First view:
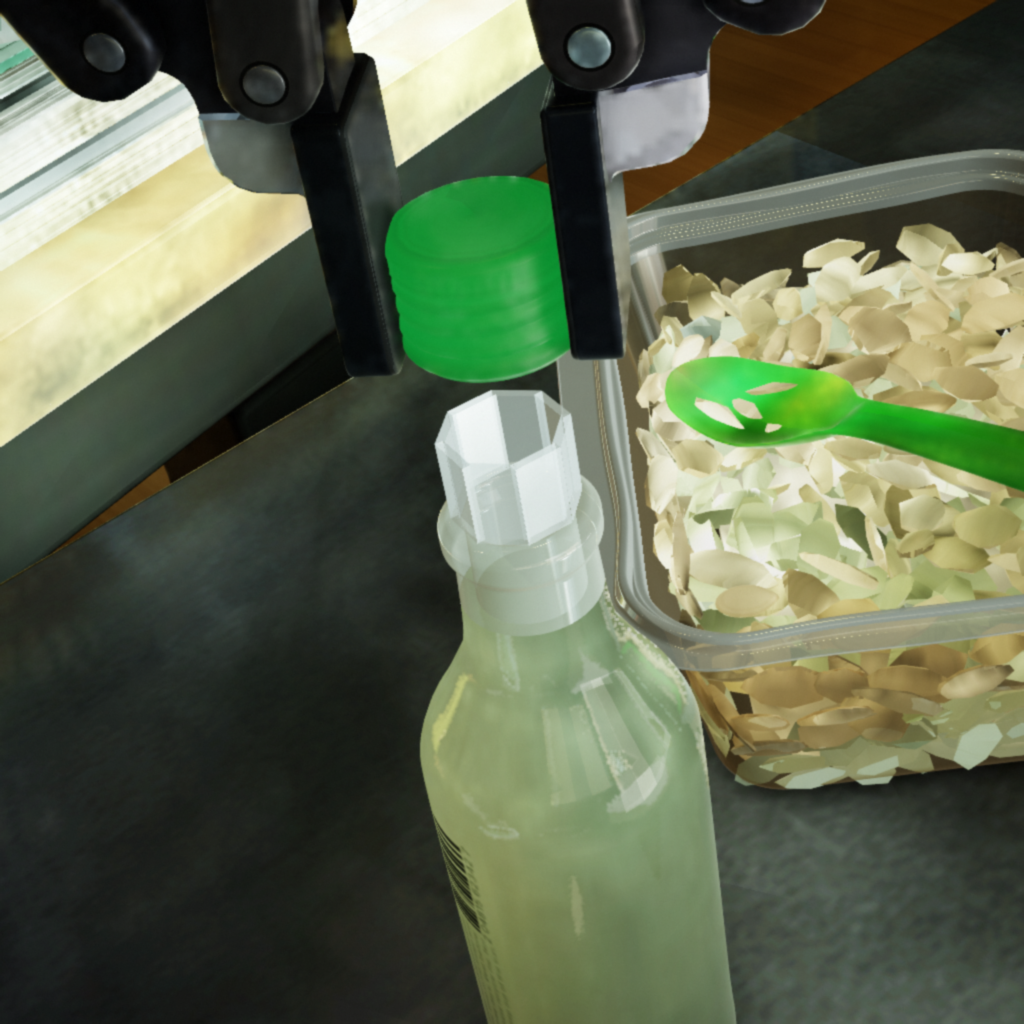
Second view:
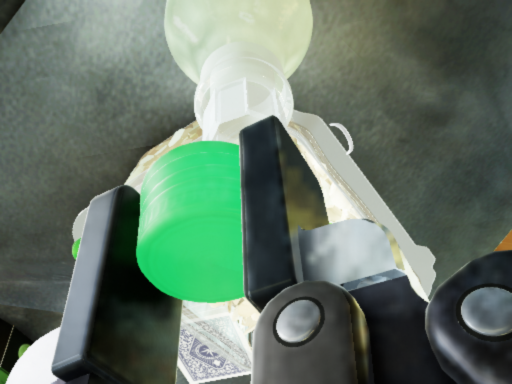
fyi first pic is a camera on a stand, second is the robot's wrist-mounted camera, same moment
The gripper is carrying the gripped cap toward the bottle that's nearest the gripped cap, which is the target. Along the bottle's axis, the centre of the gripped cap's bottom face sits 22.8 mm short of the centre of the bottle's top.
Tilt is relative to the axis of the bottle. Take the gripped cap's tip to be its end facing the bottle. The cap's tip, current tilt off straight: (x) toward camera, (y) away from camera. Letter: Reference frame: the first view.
x
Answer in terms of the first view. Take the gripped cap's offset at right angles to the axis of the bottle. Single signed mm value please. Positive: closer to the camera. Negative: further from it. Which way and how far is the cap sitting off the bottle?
10.1
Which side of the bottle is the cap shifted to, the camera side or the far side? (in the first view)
The camera side, 10.1 mm.
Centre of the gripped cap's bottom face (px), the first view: (497, 335)
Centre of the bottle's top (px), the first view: (502, 428)
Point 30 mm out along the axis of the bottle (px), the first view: (470, 253)
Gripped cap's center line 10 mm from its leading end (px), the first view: (485, 271)
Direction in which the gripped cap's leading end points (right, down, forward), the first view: [0.15, 0.79, 0.60]
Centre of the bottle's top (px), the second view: (246, 146)
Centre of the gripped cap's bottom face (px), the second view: (210, 189)
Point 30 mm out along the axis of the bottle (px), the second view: (252, 239)
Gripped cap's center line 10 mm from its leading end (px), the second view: (211, 227)
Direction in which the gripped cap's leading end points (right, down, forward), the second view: [-0.08, -0.67, 0.74]
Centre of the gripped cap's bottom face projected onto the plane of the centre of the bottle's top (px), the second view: (211, 122)
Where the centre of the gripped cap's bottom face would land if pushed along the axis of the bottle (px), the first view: (521, 468)
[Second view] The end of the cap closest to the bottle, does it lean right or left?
It leans left.
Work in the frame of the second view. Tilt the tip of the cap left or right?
Right
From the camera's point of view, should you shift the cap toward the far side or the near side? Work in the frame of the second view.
The far side
